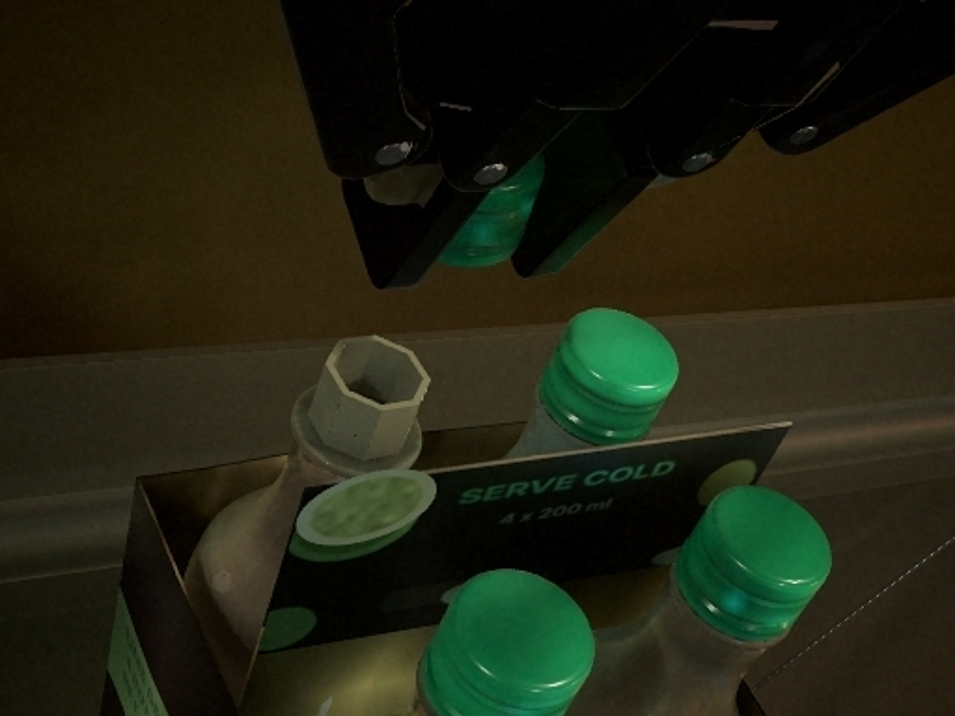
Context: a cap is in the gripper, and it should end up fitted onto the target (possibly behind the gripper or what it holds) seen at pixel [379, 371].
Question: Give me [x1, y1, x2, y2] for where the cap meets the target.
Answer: [260, 140, 640, 520]
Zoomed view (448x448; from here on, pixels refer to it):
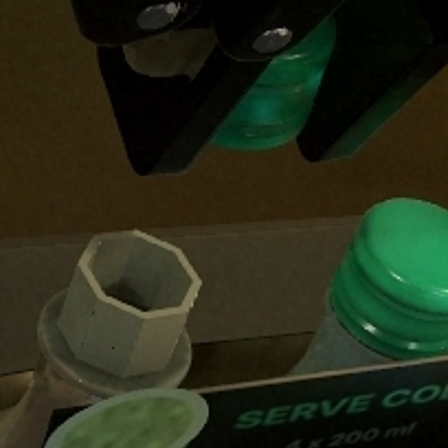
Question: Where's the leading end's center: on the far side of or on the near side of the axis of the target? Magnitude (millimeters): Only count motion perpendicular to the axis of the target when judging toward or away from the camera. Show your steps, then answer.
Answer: Leading end at (224, 95), target at (140, 272)
Gap along the axis ≈ 35.4 mm
Pushed straight on, it lands at (159, 264)
Its miss has a component of 13.8 px to the far side
Scale that way ≈ 4.11 px/mm
Offset = 13.8 / 4.11 = 3.4 mm
Answer: 3.4 mm to the far side
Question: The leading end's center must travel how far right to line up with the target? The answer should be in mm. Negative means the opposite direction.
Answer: -2.3
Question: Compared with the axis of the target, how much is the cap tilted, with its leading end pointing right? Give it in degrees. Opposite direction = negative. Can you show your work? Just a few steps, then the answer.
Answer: Leading end at (224, 95)
10 mm back along its center line: (242, 42)
If it were straight, that would be at (245, 42)
The difference has a component of 2.0 px left
At about 6.96 px/mm, that's 2.0 / 6.96 = 0.3 mm
Its upper end leans asin(0.3 / 10) = 2° that way, so its leading end points right
Answer: +2
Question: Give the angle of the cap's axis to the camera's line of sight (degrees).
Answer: 54
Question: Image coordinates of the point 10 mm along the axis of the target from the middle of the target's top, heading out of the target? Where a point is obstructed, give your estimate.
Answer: (158, 227)
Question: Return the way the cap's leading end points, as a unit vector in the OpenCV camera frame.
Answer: [-0.28, 0.70, 0.65]
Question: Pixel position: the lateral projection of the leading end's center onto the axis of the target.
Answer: (205, 102)
